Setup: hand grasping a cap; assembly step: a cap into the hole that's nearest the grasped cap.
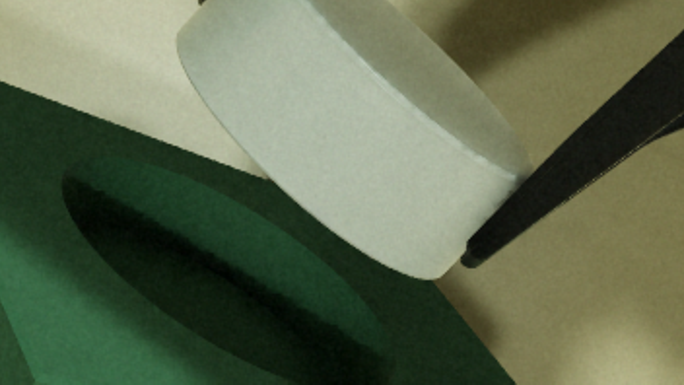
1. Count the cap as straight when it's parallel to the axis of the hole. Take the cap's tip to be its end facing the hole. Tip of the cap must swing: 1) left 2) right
2
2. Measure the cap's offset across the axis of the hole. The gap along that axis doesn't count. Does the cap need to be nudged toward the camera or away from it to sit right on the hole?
Toward it
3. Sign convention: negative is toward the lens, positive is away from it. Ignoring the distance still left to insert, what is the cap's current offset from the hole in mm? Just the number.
9.1
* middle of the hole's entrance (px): [232, 268]
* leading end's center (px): [312, 150]
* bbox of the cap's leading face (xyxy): [173, 26, 444, 280]
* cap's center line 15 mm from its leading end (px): [393, 62]
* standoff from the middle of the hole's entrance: 15.2 mm
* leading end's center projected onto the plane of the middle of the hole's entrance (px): [249, 249]
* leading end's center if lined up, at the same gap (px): [298, 164]
